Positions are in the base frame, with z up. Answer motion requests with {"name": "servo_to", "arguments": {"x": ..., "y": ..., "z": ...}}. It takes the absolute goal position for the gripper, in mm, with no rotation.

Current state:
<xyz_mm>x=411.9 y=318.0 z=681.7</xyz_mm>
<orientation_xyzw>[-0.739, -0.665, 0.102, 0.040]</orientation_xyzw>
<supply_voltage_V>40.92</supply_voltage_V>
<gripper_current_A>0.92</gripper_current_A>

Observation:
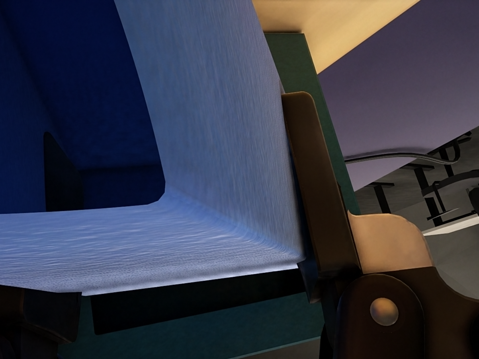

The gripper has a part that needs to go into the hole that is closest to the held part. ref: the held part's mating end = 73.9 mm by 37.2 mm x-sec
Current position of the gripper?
x=411.9 y=318.0 z=681.7
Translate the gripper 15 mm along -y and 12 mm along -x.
{"name": "servo_to", "arguments": {"x": 399.9, "y": 303.0, "z": 681.7}}
